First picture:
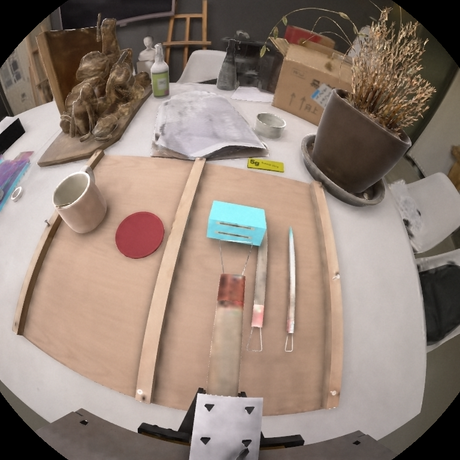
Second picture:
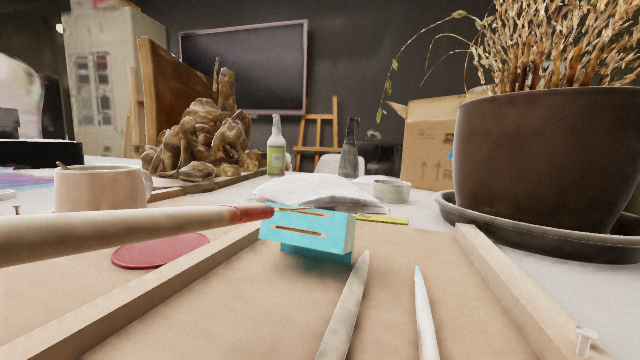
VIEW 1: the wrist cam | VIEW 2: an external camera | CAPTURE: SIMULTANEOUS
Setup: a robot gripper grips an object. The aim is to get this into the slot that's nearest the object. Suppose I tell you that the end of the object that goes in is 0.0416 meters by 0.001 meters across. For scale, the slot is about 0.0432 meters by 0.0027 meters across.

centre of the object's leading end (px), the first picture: [236, 240]
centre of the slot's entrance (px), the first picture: [235, 225]
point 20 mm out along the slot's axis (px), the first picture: [234, 235]
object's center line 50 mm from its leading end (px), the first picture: [232, 277]
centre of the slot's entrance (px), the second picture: [300, 211]
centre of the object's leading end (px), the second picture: [289, 207]
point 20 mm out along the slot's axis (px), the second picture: [291, 209]
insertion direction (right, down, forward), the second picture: [0.28, 0.21, 0.93]
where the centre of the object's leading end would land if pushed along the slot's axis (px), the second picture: [303, 210]
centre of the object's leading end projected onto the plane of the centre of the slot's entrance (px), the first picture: [237, 225]

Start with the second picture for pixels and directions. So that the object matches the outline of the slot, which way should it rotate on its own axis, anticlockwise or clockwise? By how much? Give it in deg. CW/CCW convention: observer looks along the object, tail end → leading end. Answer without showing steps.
clockwise, 7°

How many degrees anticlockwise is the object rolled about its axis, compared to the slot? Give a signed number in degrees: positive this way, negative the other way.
7

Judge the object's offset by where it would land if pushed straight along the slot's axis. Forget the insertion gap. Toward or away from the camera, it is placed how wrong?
Too much toward the camera

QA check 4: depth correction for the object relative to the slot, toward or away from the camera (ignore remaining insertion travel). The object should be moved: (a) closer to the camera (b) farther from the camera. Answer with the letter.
b

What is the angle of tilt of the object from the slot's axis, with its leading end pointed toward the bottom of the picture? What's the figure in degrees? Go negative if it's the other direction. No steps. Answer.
-9

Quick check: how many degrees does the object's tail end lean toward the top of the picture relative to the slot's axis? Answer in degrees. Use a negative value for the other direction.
-9

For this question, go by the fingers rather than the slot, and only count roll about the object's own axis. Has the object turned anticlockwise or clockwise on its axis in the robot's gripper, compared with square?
anticlockwise

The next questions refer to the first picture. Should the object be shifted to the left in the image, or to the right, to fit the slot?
It should be shifted to the left.
